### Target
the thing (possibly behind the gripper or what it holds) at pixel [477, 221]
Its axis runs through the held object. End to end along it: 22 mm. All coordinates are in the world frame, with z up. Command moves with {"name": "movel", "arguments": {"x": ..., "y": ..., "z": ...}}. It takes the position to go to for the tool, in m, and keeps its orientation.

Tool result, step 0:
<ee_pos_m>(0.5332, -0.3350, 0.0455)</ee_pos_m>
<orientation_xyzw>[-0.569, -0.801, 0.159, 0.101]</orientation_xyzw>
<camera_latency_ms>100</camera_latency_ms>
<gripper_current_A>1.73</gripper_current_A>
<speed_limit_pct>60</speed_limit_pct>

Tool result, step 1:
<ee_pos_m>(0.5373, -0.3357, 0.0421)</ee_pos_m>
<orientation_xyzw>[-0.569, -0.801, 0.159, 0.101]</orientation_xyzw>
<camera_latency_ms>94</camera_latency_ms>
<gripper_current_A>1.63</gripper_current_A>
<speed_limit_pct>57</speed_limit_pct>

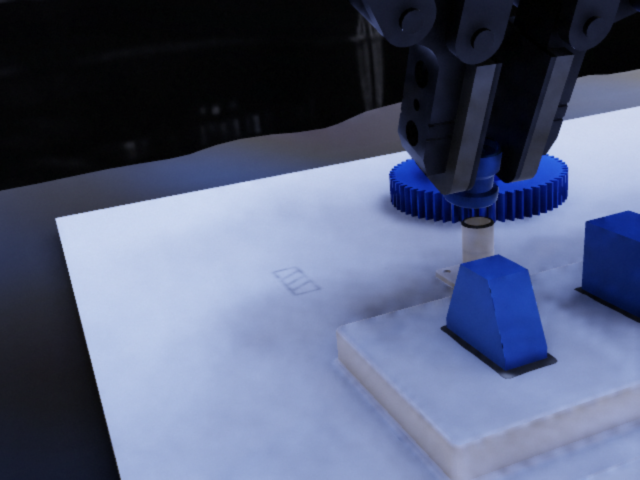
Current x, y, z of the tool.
(0.5373, -0.3357, 0.0421)
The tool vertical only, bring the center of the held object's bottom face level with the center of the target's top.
{"name": "movel", "arguments": {"x": 0.5373, "y": -0.3357, "z": 0.0380}}
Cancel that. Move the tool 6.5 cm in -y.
{"name": "movel", "arguments": {"x": 0.5373, "y": -0.4007, "z": 0.0421}}
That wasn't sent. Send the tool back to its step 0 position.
{"name": "movel", "arguments": {"x": 0.5332, "y": -0.3350, "z": 0.0455}}
